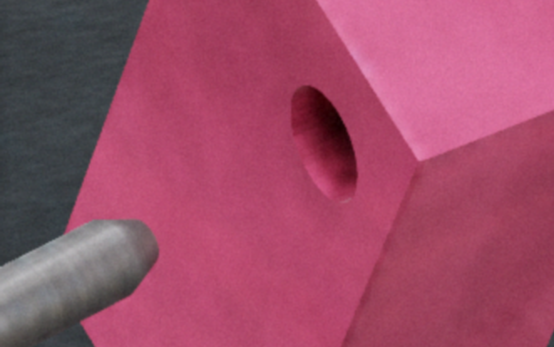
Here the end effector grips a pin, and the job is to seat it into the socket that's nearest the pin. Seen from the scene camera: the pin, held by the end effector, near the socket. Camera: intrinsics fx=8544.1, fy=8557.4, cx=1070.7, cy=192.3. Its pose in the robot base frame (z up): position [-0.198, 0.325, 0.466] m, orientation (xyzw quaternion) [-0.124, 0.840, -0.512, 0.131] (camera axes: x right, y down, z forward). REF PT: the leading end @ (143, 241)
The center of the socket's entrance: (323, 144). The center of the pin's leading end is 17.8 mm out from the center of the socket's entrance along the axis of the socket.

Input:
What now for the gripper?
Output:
Swing the pin's back end 5° up in the image and 12° farther from the camera, pivoting on its leading end. Shift the pin 2.1 mm up in the image and 1.6 mm closer to the camera. Then guide it straight in.

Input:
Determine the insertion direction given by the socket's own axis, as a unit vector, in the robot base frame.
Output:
[-0.56, -0.83, 0.00]

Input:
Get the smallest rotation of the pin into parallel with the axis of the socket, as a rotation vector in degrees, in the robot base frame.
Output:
[-1, 1, -13]
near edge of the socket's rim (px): (348, 134)
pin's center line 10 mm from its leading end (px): (55, 286)
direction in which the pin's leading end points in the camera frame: [0.66, -0.37, 0.66]
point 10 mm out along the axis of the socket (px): (222, 183)
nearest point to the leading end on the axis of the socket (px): (141, 214)
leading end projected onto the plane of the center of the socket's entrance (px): (325, 170)
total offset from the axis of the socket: 2.6 mm
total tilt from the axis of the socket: 13°
